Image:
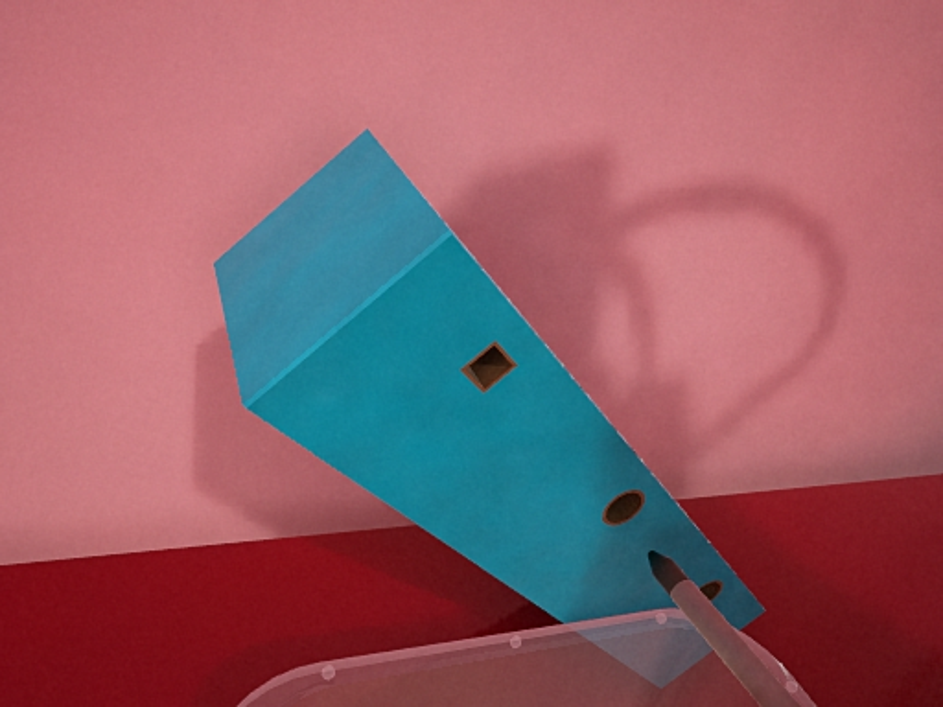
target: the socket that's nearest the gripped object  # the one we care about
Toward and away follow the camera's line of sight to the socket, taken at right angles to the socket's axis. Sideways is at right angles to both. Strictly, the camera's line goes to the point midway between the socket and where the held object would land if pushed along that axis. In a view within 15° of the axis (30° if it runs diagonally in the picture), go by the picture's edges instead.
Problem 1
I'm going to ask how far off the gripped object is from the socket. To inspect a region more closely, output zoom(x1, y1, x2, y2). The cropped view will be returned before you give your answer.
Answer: zoom(550, 460, 790, 700)
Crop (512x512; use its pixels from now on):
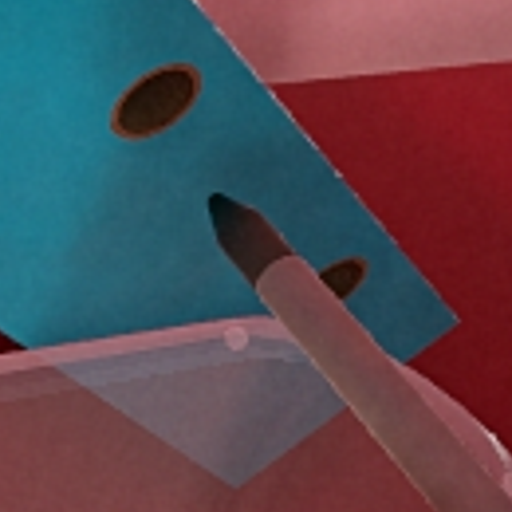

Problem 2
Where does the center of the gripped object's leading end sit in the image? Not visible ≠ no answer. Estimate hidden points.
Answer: x=212, y=197

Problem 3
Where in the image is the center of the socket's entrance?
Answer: x=156, y=102

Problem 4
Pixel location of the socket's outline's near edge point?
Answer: x=141, y=81

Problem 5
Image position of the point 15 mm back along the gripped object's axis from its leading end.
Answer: x=324, y=329

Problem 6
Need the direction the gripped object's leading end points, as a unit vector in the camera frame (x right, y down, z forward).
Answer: [-0.40, -0.49, 0.77]

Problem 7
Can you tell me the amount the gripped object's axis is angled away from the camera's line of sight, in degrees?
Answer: 60

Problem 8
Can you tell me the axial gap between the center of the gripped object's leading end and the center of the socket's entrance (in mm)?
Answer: 6

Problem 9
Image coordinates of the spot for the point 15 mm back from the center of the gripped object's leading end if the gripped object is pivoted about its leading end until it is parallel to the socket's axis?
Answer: x=315, y=339

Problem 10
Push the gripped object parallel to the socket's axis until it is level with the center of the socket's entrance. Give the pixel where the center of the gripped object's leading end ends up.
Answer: x=177, y=149

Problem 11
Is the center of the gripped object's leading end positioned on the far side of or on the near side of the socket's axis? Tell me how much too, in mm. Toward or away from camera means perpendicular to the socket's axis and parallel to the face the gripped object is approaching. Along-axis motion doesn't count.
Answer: 8 mm to the far side

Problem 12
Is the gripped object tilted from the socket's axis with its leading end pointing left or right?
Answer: Left

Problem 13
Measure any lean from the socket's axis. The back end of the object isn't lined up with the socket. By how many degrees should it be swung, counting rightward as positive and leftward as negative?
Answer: -4°
